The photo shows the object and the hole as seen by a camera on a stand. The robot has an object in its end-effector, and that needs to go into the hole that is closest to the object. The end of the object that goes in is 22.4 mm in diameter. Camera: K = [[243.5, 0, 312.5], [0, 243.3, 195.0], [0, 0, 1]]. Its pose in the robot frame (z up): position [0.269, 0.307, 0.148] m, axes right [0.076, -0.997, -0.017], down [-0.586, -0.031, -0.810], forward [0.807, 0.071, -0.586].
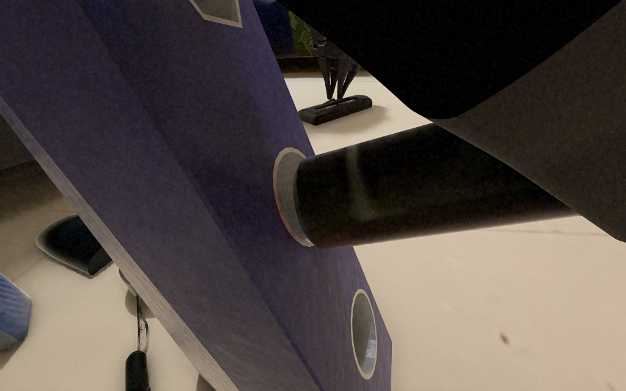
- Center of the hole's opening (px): (303, 195)
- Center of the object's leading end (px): (310, 204)
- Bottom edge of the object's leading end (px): (320, 248)
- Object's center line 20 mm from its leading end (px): (394, 187)
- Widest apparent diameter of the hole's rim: 92 px
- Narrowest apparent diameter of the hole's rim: 43 px
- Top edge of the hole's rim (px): (293, 151)
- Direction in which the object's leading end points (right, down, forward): [-0.92, 0.20, 0.34]
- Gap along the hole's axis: 2.8 mm
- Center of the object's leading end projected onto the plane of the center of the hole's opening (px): (300, 206)
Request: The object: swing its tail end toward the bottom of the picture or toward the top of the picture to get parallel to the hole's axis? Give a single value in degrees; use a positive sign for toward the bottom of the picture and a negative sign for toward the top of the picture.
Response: -1
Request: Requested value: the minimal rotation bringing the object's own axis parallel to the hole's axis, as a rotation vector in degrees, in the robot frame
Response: [-4, -1, -4]
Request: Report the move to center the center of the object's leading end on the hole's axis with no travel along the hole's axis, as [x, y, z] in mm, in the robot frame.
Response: [3.8, -0.4, 0.6]
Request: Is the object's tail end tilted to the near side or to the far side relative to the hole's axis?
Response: Far side
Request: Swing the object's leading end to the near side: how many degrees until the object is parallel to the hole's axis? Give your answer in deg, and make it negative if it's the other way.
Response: -6
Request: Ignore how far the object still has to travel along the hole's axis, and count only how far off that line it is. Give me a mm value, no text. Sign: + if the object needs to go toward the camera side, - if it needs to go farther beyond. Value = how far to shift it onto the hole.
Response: -3.0
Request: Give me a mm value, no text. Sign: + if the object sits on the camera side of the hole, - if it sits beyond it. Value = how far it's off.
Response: 3.0
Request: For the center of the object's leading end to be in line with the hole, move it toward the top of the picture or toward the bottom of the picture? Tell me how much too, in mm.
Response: 2.5 mm up
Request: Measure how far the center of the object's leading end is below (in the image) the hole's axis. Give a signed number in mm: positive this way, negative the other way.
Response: 2.5
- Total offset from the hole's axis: 3.9 mm
